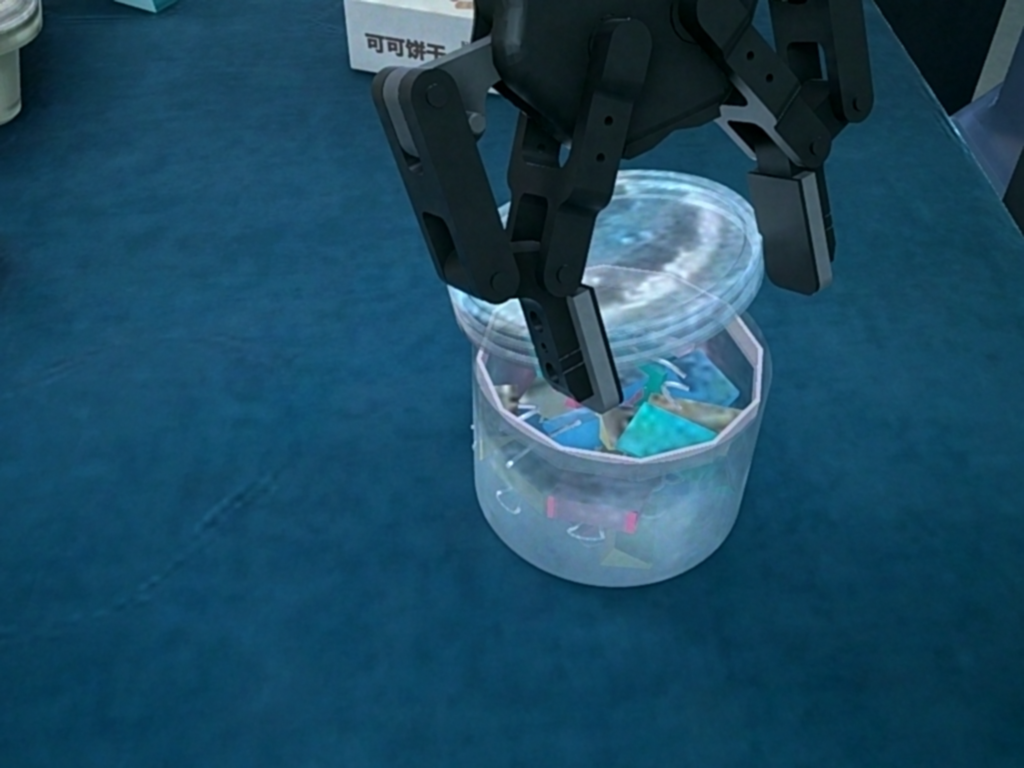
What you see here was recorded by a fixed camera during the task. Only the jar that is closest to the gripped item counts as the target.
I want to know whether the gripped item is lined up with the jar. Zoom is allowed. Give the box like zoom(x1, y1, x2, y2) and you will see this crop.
zoom(430, 40, 970, 580)
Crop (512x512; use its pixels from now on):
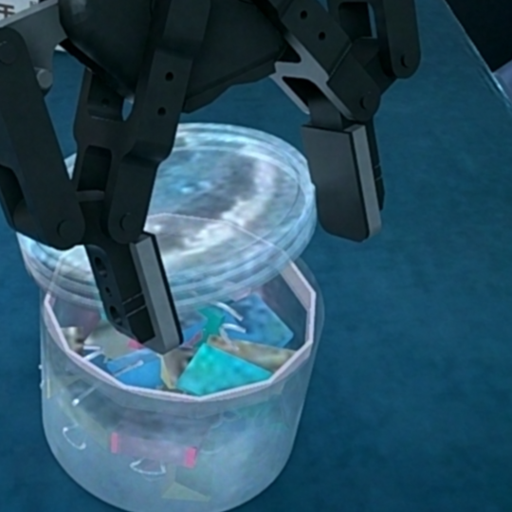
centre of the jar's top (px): [180, 297]
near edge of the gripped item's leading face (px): [152, 316]
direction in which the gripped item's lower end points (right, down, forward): [0.20, 0.78, 0.60]
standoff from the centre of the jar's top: 16.4 mm
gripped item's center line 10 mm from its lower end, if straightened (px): [168, 202]
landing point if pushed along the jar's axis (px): [163, 261]

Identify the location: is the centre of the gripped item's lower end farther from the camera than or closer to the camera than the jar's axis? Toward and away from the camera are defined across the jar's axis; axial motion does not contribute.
farther

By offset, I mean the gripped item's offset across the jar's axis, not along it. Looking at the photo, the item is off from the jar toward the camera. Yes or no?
No

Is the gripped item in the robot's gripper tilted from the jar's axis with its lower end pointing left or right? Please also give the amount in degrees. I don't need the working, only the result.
13° right

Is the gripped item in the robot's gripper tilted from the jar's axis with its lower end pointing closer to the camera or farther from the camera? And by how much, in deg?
5° closer

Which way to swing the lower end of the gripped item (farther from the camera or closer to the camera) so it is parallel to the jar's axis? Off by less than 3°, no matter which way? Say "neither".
farther
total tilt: 14°
